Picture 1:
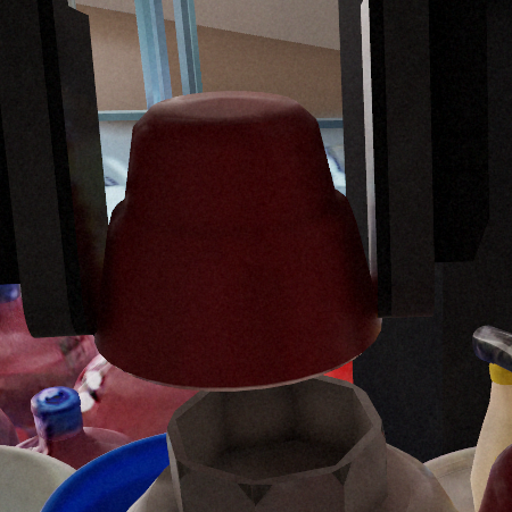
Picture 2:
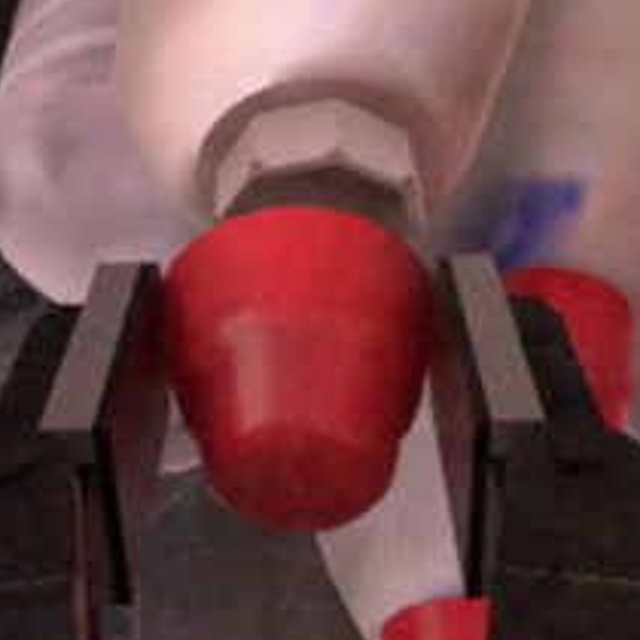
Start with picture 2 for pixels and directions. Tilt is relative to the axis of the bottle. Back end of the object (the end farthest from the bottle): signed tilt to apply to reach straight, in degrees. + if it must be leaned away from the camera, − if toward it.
5°
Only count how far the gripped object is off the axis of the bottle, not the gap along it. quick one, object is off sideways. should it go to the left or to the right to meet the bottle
to the right
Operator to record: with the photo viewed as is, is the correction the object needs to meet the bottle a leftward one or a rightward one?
Rightward
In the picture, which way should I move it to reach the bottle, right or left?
right
